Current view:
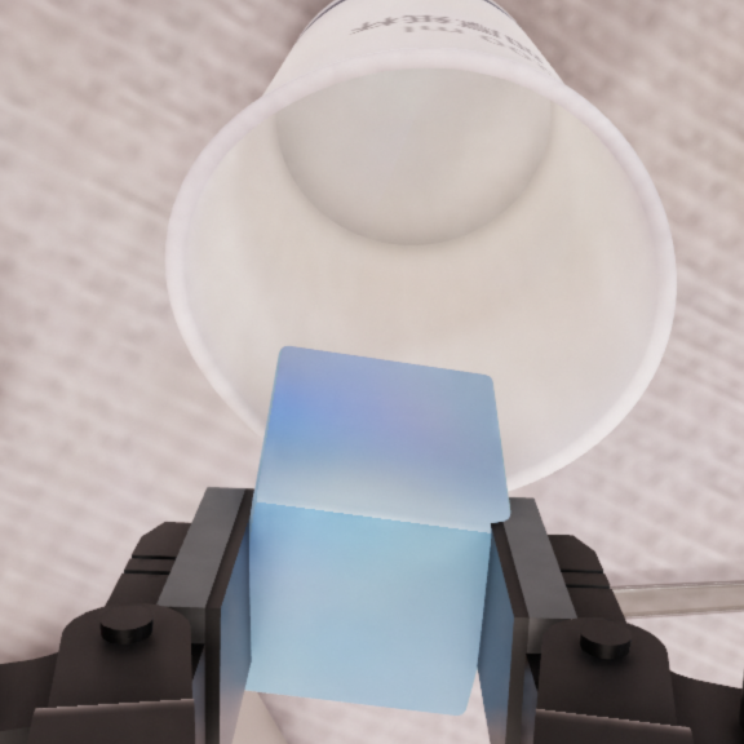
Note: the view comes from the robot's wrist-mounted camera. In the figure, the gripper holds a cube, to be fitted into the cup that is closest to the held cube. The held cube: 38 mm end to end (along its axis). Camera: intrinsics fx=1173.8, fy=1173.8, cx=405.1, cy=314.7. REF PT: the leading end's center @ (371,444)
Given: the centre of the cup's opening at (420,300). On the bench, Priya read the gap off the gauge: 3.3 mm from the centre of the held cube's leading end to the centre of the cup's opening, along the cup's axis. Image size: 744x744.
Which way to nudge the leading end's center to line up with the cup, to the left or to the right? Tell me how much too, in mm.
right, 7.9 mm

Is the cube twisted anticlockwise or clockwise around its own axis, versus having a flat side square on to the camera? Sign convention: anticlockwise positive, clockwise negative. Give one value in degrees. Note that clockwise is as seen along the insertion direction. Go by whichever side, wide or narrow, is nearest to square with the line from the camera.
-7

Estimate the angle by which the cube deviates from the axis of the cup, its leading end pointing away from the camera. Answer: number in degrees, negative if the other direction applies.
0

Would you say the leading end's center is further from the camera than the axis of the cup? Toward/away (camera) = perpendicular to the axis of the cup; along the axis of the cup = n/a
yes

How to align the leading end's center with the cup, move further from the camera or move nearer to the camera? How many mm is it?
nearer, 23.3 mm

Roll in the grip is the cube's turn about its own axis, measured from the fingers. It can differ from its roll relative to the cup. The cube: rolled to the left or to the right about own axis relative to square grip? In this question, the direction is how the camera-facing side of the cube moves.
right

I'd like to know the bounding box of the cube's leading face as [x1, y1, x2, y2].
[256, 340, 494, 538]

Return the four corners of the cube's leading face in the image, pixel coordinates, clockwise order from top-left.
(280,340), (494,372), (453,538), (256,511)

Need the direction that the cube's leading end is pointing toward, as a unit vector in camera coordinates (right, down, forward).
[-0.01, -0.48, 0.88]

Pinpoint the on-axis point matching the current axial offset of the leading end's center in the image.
(421,311)

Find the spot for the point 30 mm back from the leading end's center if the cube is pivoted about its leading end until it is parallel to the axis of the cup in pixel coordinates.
(369,573)

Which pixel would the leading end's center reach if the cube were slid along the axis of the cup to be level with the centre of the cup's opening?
(371,432)

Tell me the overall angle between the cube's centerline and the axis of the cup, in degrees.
1 deg
